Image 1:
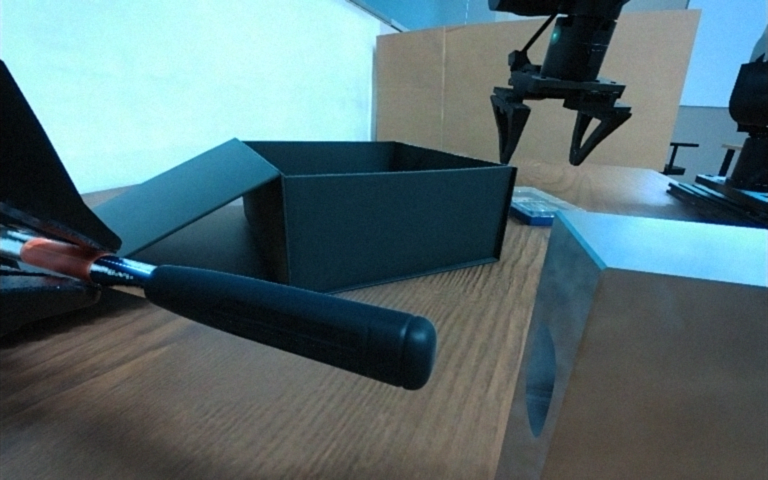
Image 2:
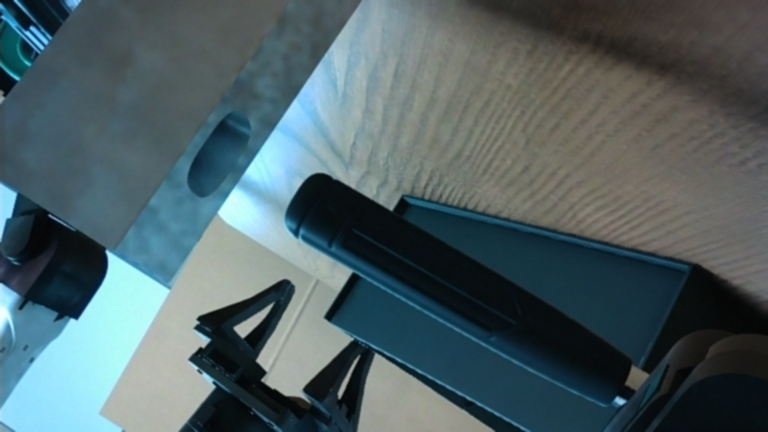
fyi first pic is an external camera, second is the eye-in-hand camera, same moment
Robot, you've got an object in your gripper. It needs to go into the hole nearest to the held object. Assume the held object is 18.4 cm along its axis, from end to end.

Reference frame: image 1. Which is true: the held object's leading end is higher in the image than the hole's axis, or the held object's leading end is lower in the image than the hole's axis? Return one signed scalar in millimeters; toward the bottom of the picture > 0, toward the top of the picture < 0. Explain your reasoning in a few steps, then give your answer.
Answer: Leading end at (434, 357), hole at (538, 377)
Gap along the axis ≈ 21.5 mm
Pushed straight in, it lands at (538, 376)
Its miss has a component of 0.8 px toward the top of the picture
Scale that way ≈ 5.12 px/mm
Offset = 0.8 / 5.12 = 0.2 mm
Answer: -0.2

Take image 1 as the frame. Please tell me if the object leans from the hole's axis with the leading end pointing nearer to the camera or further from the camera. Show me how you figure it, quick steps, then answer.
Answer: If it were straight, the object would be seen about 91° from end-on
It's seen about 98° from end-on
Its tail end leans 98 - 91 = 7° further from the camera, so its leading end points nearer to the camera
Answer: nearer

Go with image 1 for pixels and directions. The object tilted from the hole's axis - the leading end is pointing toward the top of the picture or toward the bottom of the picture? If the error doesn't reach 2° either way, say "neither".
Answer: down

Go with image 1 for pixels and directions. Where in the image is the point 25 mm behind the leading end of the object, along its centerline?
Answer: (332, 330)

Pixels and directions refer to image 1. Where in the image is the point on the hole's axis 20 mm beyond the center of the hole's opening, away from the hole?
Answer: (440, 359)

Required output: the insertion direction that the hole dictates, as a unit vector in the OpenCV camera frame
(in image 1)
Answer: [0.97, 0.12, -0.19]

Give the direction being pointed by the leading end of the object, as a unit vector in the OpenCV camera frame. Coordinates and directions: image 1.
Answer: [0.93, 0.15, -0.32]

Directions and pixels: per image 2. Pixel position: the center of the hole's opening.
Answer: (220, 154)

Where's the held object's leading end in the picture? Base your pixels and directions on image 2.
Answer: (295, 196)

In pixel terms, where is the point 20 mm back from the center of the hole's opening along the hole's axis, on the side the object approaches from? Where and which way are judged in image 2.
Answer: (289, 193)

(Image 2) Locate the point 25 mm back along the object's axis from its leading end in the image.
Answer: (390, 251)

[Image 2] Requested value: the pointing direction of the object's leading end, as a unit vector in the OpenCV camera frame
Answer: [-0.86, -0.49, 0.12]

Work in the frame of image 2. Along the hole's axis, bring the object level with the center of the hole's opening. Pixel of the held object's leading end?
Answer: (221, 154)
